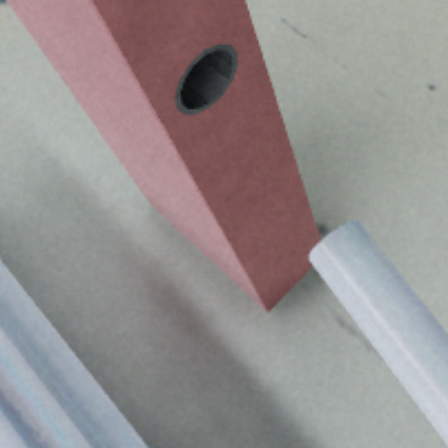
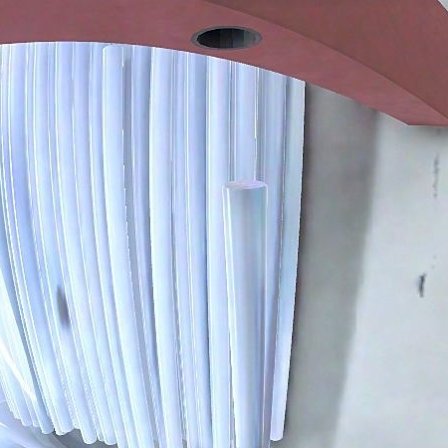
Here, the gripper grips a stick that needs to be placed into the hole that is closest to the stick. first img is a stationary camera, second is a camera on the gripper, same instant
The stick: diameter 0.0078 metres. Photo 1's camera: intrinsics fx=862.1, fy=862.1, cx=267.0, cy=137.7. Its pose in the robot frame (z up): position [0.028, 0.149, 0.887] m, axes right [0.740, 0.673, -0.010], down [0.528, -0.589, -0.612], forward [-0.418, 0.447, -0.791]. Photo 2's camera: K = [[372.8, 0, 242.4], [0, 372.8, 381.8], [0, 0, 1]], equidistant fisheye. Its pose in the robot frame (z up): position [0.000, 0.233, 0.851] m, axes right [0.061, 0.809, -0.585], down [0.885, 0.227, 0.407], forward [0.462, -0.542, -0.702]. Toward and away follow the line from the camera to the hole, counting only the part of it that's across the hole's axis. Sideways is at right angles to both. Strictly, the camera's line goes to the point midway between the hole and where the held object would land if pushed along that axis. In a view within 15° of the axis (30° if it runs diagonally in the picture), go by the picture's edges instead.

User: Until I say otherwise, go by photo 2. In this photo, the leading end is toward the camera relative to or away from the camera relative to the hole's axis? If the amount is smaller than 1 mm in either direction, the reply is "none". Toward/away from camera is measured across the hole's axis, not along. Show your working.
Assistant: Photo 2: leading end at (244, 184), hole at (226, 38)
Photo 1: leading end at (332, 238), hole at (207, 79)
Let g be the gap along the axis, d the offset away from photo 2's camera, and s the offset to the right in photo 2
s ≈ 2.5 mm
In photo 2 it looks 25.5 mm out along the axis: 0.92 g + 0.4 d - 0.01 s = 25.5
In photo 1 it looks 5.6 mm across the axis (down is positive): 0.91 d - 0.42 s = 5.6
Solving: g = 24.6 mm, d = 7.3 mm
Answer: Away

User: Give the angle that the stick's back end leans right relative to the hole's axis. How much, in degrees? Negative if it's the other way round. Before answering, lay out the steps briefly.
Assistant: Leading end at (244, 184)
50 mm back along its center line: (248, 389)
If it were straight, that would be at (247, 425)
The difference has a component of 2.5 px right
At about 4.25 px/mm, that's 2.5 / 4.25 = 0.6 mm
Its back end leans asin(0.6 / 50) = 1° that way, so its leading end points left
Answer: 1

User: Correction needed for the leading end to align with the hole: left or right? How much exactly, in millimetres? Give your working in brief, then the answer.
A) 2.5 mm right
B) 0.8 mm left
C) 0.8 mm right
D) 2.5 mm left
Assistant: Leading end at (244, 184), hole at (226, 38)
Gap along the axis ≈ 24.7 mm
Pushed straight in, it lands at (242, 53)
Its miss has a component of 15.8 px right
Scale that way ≈ 6.26 px/mm
Offset = 15.8 / 6.26 = 2.5 mm
Answer: D

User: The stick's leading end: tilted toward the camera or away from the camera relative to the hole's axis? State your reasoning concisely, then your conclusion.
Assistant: If it were straight, the stick would be seen about 89° from end-on
It's seen about 104° from end-on
Its back end leans 104 - 89 = 15° away from the camera, so its leading end points toward the camera
Answer: Toward

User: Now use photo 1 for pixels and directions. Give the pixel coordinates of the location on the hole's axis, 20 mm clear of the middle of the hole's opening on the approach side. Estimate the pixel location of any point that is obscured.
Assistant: (320, 169)

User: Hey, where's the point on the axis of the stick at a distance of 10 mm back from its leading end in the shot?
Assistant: (384, 305)

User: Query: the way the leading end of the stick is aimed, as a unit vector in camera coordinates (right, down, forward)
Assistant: [-0.58, -0.75, 0.32]

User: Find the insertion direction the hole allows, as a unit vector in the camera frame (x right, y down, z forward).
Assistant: [-0.70, -0.56, 0.44]

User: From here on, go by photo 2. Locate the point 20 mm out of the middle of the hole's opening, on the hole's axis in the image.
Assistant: (228, 154)

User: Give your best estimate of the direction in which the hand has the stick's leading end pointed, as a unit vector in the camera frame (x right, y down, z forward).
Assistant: [-0.02, -0.72, -0.70]

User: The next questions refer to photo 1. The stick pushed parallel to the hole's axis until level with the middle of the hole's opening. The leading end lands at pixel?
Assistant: (197, 125)
